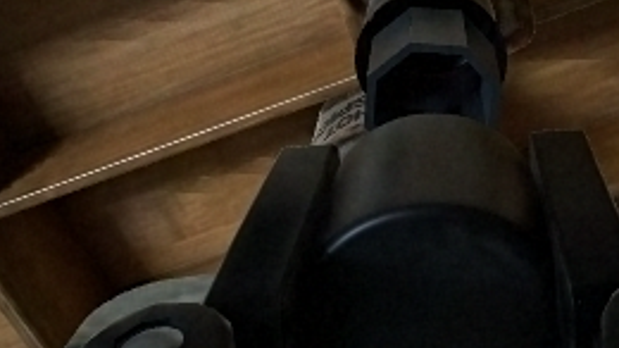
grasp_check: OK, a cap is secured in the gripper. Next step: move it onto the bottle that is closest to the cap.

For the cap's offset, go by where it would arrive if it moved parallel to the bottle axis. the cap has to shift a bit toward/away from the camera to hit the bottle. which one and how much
toward, 1.6 mm
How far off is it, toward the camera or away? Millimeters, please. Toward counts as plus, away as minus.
-1.6 mm
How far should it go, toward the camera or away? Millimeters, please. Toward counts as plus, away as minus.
+1.6 mm
